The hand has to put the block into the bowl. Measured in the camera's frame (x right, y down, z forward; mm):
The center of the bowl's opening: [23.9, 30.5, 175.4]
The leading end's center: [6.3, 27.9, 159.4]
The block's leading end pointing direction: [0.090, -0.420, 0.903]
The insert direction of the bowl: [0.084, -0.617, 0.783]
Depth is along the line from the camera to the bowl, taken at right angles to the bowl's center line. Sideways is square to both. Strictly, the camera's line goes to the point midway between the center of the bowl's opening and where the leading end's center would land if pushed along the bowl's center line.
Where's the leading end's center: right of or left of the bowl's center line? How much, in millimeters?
Left, 16.0 mm

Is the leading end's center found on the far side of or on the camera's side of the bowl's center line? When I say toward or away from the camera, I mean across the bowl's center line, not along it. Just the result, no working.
Camera's side

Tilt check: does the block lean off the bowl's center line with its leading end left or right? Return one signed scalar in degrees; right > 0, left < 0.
-0.1

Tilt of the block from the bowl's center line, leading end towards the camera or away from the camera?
Away
